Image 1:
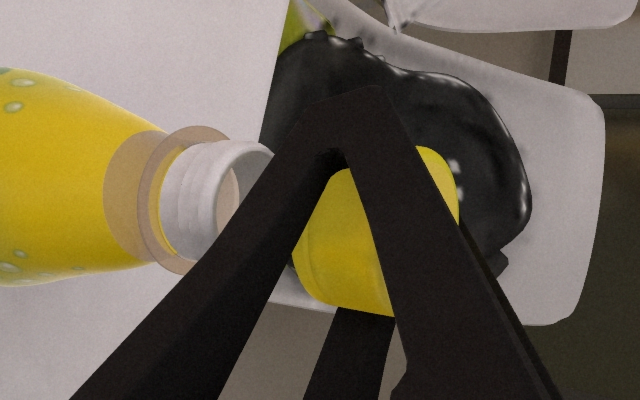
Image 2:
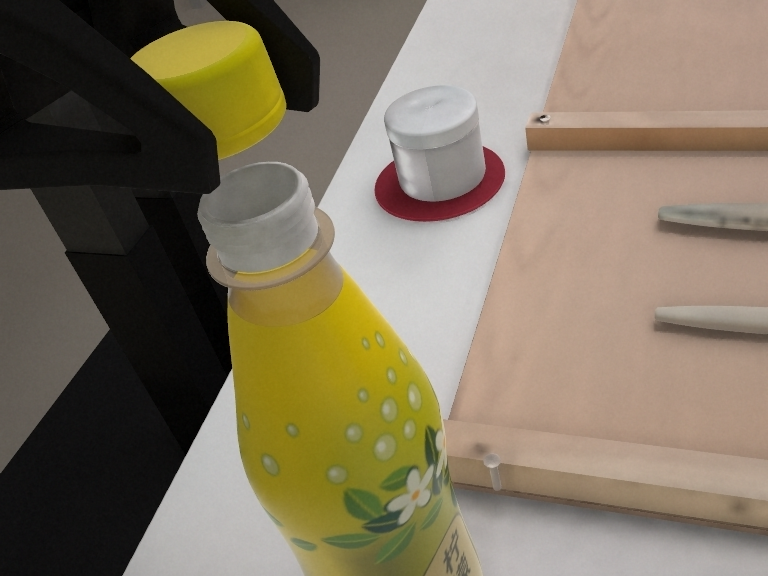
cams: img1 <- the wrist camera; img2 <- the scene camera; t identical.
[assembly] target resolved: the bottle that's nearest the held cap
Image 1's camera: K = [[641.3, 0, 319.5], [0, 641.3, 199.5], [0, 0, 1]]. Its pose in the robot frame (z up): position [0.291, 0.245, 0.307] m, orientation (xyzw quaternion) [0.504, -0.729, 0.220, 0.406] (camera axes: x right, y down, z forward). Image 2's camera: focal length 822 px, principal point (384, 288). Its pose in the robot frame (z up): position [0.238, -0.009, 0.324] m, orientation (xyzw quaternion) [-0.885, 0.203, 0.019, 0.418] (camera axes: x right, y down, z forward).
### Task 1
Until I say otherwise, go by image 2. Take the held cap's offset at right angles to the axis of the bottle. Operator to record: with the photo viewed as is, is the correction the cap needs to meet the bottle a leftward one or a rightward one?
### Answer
Rightward
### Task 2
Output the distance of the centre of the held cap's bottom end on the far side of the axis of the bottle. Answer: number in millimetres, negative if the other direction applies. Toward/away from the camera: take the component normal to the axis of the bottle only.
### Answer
-2
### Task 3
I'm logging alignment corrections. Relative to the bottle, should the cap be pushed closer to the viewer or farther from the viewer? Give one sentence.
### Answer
It should be pushed farther from the viewer.
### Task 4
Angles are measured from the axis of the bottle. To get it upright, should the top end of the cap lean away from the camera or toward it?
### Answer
toward
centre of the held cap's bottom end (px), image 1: (340, 220)
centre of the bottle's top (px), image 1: (254, 208)
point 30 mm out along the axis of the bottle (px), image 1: (383, 224)
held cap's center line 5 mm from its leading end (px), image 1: (362, 224)
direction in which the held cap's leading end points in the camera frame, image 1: [-0.80, -0.11, 0.59]
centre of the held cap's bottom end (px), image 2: (218, 126)
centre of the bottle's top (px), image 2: (250, 192)
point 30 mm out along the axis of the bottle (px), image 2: (206, 76)
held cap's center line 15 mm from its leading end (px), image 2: (192, 62)
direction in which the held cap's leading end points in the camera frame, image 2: [0.22, 0.75, 0.63]
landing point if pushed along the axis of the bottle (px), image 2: (246, 198)
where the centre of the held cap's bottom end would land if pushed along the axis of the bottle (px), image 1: (262, 210)
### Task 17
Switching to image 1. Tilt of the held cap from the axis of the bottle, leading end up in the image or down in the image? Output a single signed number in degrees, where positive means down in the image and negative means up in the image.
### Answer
-1
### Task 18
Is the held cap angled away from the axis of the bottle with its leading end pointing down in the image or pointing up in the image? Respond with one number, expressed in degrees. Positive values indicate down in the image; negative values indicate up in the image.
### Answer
-1
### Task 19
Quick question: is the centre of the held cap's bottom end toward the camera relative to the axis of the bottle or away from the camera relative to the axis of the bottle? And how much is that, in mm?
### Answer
away, 3 mm
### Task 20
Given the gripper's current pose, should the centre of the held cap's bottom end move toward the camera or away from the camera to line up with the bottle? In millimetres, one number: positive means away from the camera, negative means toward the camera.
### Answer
-3
